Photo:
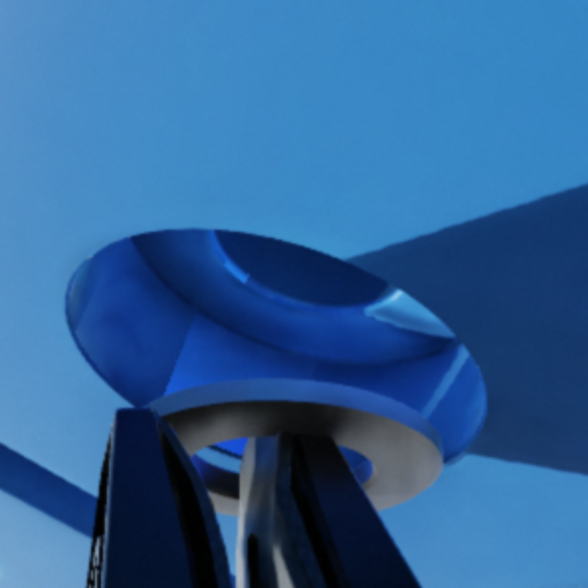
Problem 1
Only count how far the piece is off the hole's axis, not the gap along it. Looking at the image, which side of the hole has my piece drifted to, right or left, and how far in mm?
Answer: Right, 3 mm
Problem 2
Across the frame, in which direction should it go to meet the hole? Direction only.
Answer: left
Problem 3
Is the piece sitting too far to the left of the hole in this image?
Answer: No
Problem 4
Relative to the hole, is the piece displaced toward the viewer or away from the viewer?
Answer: Away from the viewer
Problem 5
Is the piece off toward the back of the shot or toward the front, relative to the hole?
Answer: Toward the back
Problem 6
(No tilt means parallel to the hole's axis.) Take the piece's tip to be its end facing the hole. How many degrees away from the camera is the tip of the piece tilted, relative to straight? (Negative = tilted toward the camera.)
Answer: -4°
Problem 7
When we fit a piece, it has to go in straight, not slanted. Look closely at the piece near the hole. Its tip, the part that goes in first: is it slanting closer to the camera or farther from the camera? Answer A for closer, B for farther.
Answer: A
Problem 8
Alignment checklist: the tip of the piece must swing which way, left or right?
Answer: right
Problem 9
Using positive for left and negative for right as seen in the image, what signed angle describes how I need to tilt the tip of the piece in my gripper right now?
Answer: -14°
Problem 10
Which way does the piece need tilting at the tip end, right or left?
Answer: Right
